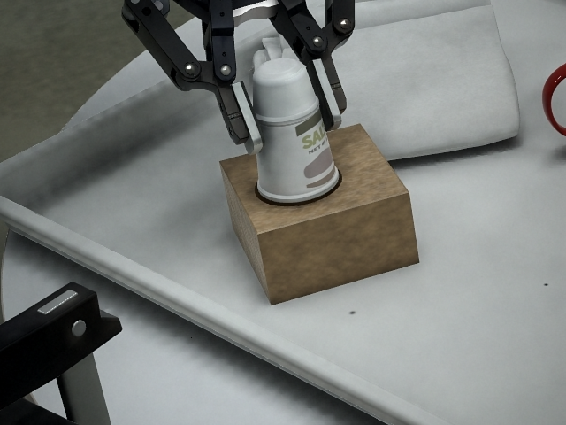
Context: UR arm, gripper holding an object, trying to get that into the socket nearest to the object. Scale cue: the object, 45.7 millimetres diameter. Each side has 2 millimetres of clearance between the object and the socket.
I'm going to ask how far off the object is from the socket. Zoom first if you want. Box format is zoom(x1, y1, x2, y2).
zoom(180, 40, 400, 260)
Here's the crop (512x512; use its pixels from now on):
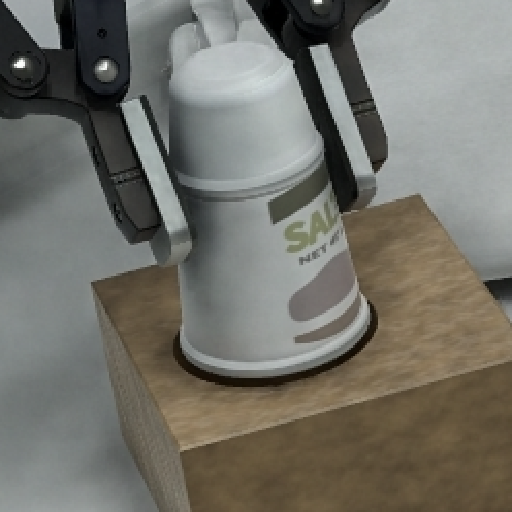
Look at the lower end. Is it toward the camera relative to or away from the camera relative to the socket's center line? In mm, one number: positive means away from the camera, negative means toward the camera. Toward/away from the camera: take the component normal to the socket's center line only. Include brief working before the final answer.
Lower end at [275, 331], socket at [275, 333]
Gap along the axis ≈ 3.1 mm
Pushed straight in, it lands at [277, 342]
Its miss has a component of 8.8 px toward the camera
Scale that way ≈ 2.01 px/mm
Offset = 8.8 / 2.01 = 4.4 mm
So: -4.4
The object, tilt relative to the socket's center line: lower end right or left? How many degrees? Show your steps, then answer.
Lower end at [275, 331]
50 mm back along its center line: [242, 145]
If it were straight, that would be at [241, 146]
The difference has a component of 1.3 px right
At about 4.31 px/mm, that's 1.3 / 4.31 = 0.3 mm
Its upper end leans asin(0.3 / 50) = 0° that way
So: 0°
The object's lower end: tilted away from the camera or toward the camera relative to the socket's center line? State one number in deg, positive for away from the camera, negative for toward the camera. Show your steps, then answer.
If it were straight, the object would be seen about 61° from end-on
It's seen about 62° from end-on
Its upper end leans 62 - 61 = 1° away from the camera, so its lower end points toward the camera
So: -1
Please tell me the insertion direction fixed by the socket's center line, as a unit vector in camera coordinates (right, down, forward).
[0.16, 0.85, 0.49]
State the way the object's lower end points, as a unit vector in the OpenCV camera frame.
[0.16, 0.86, 0.49]
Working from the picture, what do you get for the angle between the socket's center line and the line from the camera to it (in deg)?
61°
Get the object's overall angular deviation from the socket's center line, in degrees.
0°
